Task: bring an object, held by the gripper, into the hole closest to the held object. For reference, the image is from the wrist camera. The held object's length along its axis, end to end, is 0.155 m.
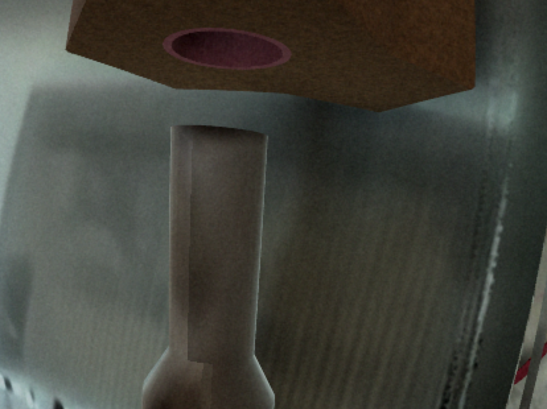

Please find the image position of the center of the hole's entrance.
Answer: [227, 50]

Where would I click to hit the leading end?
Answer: [219, 129]

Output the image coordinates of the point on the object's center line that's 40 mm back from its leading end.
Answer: [200, 354]

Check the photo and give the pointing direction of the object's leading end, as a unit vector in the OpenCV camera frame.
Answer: [0.09, -0.97, -0.22]

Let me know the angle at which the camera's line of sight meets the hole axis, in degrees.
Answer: 70°

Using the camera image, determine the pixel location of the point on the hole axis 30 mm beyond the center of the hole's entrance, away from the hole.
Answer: [212, 212]

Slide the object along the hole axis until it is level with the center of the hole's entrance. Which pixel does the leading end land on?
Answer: [227, 46]

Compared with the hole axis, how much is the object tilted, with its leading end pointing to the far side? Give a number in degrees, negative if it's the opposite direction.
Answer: -5

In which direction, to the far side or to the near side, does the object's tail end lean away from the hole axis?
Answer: far side

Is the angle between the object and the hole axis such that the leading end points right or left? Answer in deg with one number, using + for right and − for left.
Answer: 0
